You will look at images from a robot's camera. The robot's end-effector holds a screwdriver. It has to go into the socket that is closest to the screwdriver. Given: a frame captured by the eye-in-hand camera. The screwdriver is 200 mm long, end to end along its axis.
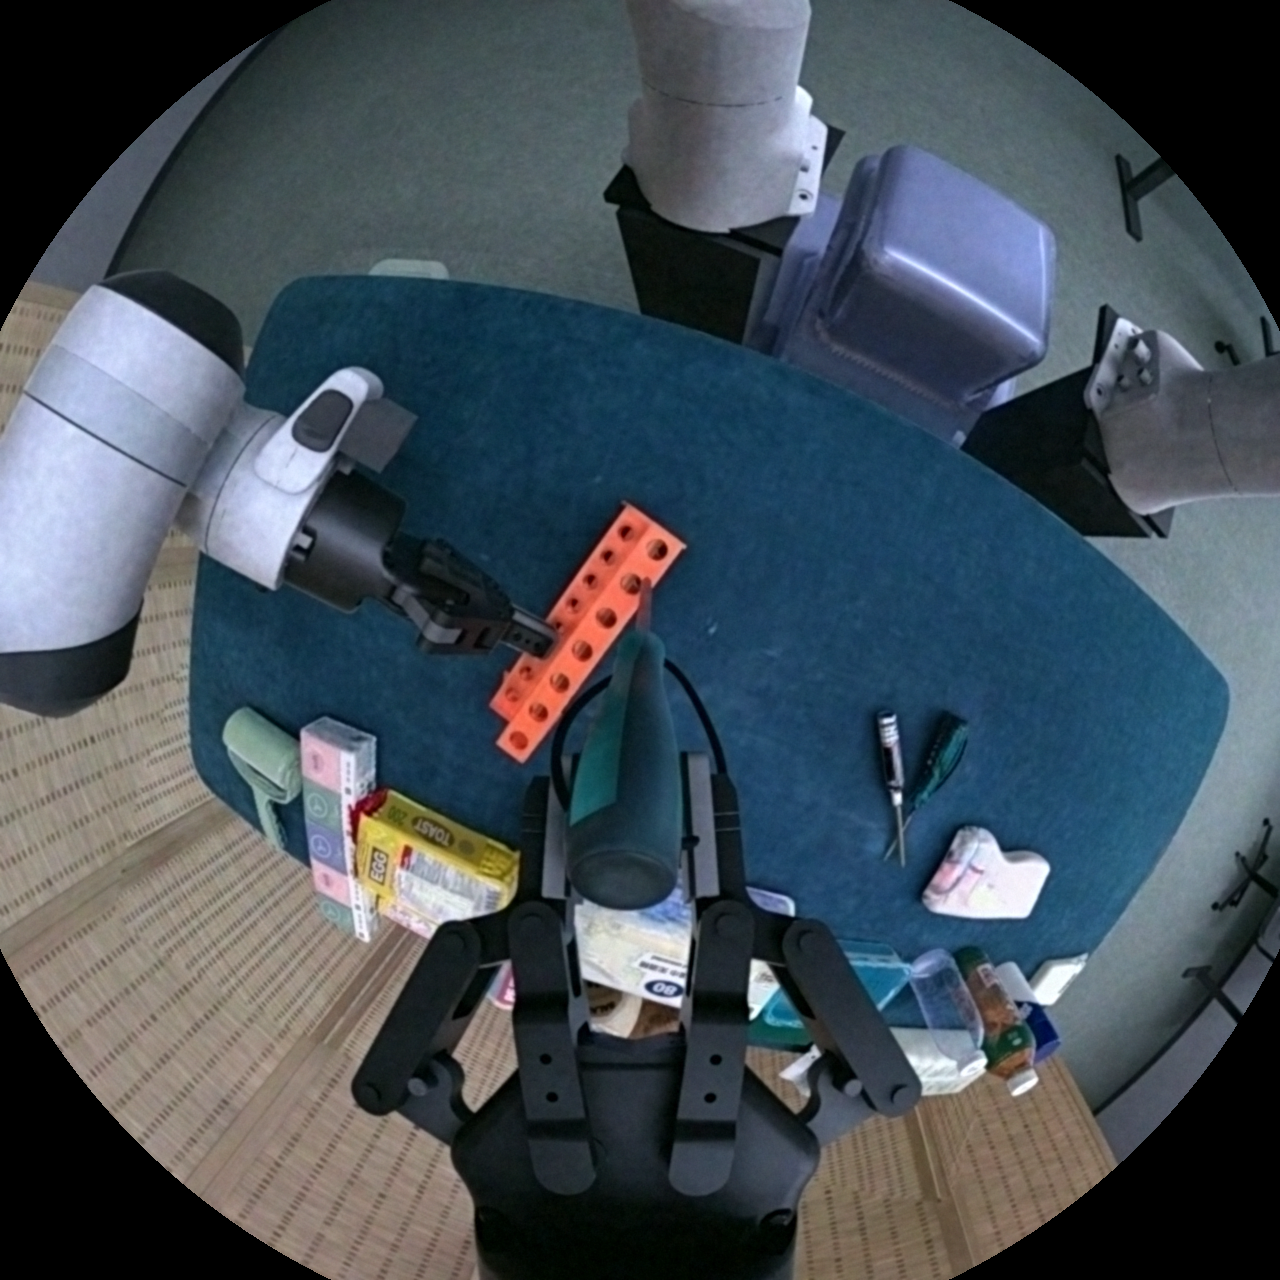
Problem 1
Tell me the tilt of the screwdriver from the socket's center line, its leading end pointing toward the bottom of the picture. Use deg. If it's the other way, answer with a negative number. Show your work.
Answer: Leading end at (646, 577)
50 mm back along its center line: (644, 610)
If it were straight, that would be at (636, 583)
The difference has a component of 26.5 px toward the bottom of the picture
At about 2.19 px/mm, that's 26.5 / 2.19 = 12.1 mm
Its tail end leans asin(12.1 / 50) = 14° that way, so its leading end points toward the top of the picture
Answer: -14
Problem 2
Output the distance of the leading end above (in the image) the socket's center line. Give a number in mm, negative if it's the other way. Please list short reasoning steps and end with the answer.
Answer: Leading end at (646, 577), socket at (656, 549)
Gap along the axis ≈ 12.6 mm
Pushed straight in, it lands at (648, 576)
Its miss has a component of 27.0 px toward the bottom of the picture
Scale that way ≈ 1.73 px/mm
Offset = 27.0 / 1.73 = 15.6 mm
Answer: -15.6
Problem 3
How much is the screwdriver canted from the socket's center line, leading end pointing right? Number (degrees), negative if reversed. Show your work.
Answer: Leading end at (646, 577)
50 mm back along its center line: (644, 610)
If it were straight, that would be at (636, 583)
The difference has a component of 7.2 px right
At about 2.19 px/mm, that's 7.2 / 2.19 = 3.3 mm
Its tail end leans asin(3.3 / 50) = 4° that way, so its leading end points left
Answer: -4
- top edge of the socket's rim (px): (656, 538)
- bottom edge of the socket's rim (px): (656, 560)
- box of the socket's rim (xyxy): [646, 539, 667, 560]
